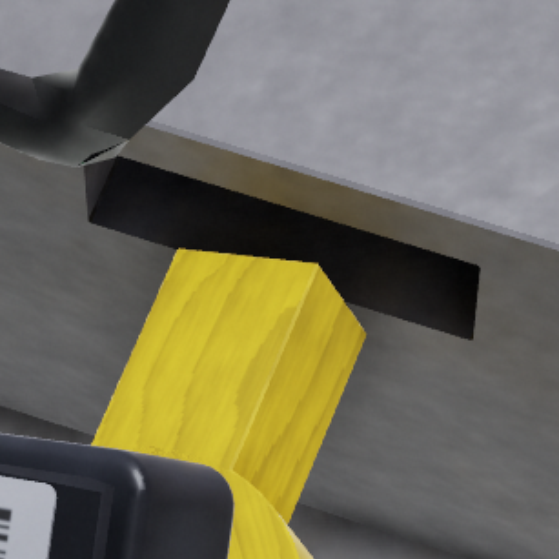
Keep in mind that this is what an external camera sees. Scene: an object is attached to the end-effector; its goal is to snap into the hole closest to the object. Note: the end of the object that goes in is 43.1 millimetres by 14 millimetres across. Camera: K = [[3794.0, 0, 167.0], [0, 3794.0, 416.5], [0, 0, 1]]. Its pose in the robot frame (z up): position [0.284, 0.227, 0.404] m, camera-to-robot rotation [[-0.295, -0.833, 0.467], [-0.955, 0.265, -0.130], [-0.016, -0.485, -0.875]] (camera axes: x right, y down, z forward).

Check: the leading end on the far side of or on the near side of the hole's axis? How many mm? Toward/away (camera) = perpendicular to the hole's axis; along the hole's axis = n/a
3.6 mm to the far side
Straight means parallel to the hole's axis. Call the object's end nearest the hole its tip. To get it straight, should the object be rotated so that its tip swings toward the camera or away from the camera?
Away from the camera
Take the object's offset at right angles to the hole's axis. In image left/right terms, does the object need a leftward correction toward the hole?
Yes
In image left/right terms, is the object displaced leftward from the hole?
No
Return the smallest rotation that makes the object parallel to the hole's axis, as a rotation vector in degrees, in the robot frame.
[2, 3, 1]
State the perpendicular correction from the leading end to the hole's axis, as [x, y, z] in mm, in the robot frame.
[0.4, 0.5, 3.8]
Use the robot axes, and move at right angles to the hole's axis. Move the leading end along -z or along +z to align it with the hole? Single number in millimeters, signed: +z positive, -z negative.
+3.8
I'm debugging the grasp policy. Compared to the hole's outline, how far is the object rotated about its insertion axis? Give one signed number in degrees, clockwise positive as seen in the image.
-24°
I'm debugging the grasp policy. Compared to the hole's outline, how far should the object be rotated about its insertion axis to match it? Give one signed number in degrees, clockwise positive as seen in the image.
24°
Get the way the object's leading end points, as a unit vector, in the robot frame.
[0.78, -0.63, 0.07]
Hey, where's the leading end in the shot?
(272, 290)
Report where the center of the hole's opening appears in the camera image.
(278, 243)
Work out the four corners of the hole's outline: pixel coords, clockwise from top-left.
(82, 144), (480, 266), (472, 341), (87, 222)
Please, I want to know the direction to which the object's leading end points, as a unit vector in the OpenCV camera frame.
[0.37, -0.85, 0.39]
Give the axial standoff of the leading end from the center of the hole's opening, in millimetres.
3.6
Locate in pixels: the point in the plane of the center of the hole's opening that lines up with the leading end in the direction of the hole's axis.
(283, 263)
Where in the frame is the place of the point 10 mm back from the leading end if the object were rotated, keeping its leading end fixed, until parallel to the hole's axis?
(241, 365)
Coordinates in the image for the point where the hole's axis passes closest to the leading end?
(267, 270)
